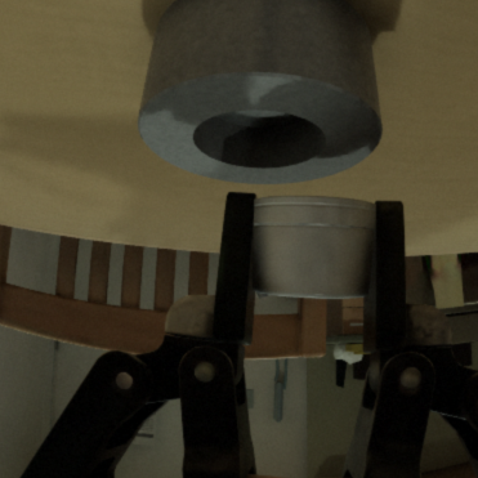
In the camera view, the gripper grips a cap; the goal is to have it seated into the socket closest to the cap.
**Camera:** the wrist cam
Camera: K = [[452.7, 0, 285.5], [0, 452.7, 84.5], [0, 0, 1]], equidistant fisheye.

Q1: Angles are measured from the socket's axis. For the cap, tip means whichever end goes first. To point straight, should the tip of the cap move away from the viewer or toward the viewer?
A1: away
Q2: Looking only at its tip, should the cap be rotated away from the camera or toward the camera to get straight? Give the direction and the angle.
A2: Away from the camera, 10°
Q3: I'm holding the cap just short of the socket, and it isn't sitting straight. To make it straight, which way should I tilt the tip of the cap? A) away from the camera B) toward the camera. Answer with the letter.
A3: A
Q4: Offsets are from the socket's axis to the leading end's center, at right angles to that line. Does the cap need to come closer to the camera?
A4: Yes.
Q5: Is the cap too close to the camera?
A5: No.
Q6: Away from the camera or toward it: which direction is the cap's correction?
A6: Toward the camera.
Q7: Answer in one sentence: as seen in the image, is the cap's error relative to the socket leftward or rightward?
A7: Its error is rightward.
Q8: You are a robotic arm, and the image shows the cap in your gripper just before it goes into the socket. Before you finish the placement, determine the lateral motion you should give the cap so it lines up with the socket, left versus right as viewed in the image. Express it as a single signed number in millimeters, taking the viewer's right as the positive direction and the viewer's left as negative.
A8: -14.6 mm
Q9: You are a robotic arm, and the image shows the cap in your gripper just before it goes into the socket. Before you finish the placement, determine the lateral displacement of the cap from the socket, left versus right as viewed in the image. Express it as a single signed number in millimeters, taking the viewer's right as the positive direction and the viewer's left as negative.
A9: +14.6 mm
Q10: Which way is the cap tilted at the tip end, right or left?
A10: Right
